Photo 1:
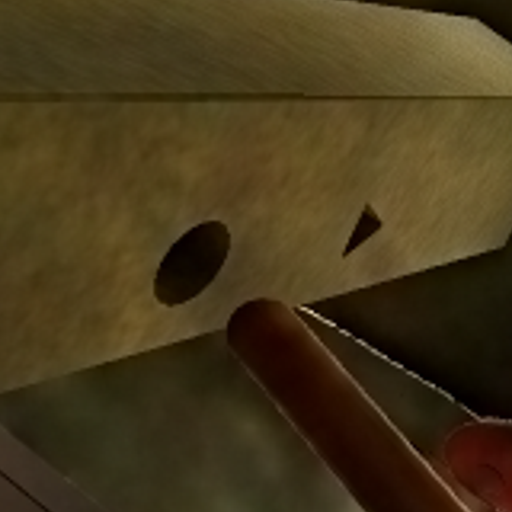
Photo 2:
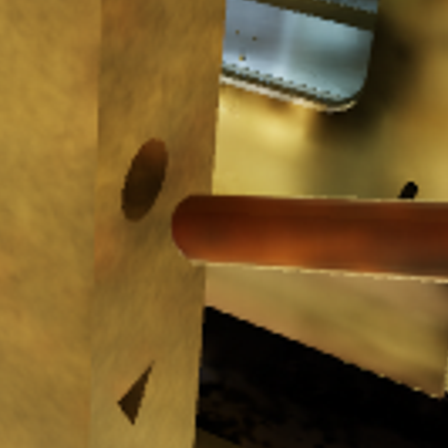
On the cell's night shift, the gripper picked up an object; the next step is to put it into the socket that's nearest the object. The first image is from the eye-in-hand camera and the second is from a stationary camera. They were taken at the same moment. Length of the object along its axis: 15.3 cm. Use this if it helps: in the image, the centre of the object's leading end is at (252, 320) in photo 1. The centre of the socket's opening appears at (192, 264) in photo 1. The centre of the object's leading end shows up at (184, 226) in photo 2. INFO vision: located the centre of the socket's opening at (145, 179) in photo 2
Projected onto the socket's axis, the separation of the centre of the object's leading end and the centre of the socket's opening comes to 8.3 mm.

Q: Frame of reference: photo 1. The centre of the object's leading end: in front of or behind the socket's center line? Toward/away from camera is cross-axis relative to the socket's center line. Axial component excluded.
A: behind
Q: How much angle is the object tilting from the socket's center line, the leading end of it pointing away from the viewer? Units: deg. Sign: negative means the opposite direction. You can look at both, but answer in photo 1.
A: 16
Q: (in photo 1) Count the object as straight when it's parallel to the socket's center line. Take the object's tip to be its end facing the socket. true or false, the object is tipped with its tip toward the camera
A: false
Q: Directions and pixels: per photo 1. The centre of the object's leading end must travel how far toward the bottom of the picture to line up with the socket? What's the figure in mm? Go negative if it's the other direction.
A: -1
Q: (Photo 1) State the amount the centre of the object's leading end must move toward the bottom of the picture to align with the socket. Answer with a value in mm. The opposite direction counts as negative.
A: -1
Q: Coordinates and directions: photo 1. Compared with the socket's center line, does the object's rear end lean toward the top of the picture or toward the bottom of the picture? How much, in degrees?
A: down, 10°
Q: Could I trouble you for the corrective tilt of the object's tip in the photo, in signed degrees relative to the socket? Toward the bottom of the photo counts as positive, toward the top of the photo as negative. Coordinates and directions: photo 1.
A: +10°
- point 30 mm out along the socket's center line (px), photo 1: (388, 412)
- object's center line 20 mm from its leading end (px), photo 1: (343, 428)
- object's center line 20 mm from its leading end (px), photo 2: (316, 232)
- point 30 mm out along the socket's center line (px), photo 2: (343, 249)
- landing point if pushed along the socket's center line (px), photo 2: (133, 207)
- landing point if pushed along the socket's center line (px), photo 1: (200, 281)
